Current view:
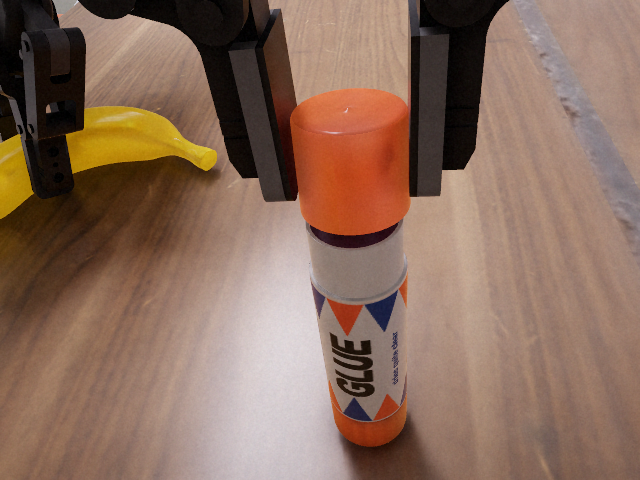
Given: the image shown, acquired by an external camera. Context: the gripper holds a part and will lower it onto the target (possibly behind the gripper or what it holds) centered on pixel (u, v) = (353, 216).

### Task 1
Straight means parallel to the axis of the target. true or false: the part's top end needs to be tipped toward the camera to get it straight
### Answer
true
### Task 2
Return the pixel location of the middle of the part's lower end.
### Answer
[355, 203]
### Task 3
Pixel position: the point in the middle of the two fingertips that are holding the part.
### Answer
[351, 153]
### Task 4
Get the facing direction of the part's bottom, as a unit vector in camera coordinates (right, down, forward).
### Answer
[0.10, 0.80, 0.59]
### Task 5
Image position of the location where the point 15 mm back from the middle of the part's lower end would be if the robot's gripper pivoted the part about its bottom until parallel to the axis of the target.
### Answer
[351, 152]
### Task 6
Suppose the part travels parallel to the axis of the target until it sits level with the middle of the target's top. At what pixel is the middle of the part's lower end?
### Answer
[355, 215]
